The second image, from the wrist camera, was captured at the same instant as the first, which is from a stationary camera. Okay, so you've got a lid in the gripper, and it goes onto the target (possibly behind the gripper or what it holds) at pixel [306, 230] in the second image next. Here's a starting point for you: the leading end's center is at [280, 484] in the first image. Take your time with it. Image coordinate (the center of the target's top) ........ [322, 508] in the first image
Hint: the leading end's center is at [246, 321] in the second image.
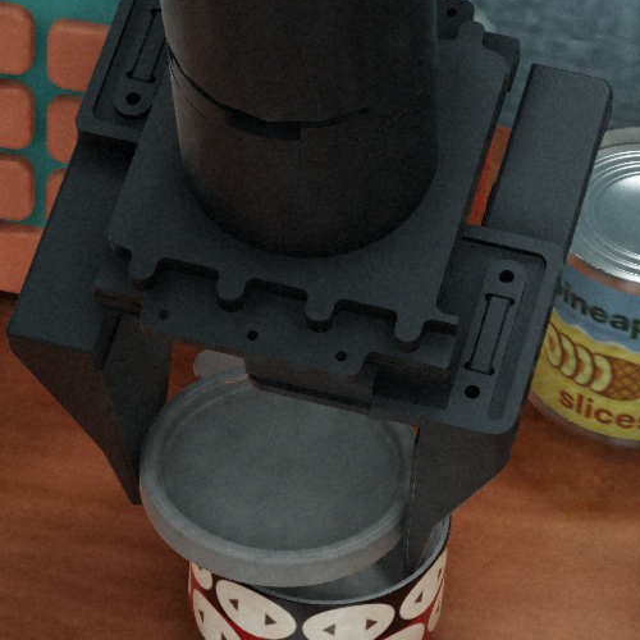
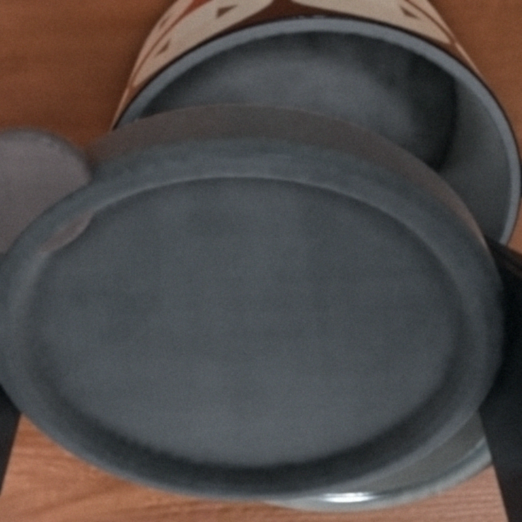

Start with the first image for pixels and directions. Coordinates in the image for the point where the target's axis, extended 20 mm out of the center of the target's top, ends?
[327, 451]

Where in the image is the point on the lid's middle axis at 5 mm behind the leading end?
[281, 470]

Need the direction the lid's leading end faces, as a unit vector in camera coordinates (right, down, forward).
[-0.11, 0.74, 0.67]

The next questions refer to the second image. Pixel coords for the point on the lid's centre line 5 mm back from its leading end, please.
[245, 348]

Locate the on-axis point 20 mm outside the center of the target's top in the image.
[316, 327]

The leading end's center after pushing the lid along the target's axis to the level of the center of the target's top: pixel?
[247, 266]

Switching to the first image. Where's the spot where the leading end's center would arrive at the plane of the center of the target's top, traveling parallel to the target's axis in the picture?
[278, 519]

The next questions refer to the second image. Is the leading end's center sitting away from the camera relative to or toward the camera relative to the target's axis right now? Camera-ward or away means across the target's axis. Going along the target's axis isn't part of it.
Away

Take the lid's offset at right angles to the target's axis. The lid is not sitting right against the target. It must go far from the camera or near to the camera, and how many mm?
Near to the camera, by 6.6 mm.

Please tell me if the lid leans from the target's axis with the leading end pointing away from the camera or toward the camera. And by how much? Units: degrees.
Away, 0.4 deg

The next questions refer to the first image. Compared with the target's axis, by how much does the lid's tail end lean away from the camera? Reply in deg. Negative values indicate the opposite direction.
0.5
